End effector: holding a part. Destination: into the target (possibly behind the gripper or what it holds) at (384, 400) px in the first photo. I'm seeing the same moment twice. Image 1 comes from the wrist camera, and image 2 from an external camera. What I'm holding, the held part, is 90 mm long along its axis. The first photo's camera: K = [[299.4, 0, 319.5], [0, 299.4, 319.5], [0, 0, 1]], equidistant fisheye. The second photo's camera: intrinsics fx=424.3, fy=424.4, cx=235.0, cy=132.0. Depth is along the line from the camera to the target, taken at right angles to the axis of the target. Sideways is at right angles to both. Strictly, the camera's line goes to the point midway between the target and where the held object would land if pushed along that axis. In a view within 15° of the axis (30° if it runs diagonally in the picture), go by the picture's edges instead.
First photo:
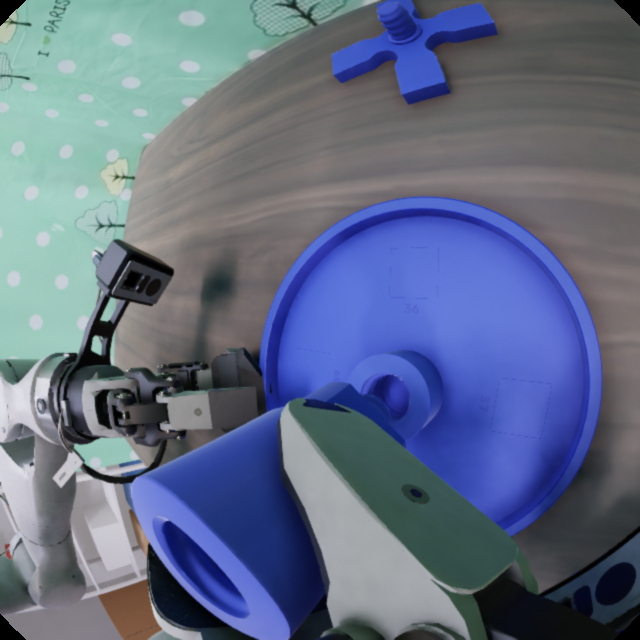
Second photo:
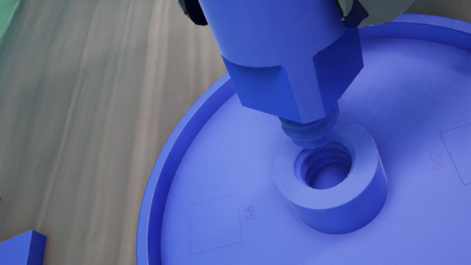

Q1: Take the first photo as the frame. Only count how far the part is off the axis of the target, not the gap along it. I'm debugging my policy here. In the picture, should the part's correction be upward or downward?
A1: Upward
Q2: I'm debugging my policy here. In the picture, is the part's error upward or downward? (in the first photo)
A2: Downward
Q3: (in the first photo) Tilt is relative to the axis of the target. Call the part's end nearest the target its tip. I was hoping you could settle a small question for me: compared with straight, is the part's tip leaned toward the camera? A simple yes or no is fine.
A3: No
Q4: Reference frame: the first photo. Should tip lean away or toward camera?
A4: toward
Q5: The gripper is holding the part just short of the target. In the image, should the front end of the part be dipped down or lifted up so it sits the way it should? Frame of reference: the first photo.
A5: down
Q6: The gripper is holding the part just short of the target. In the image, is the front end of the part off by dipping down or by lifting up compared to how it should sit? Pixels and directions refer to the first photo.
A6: up
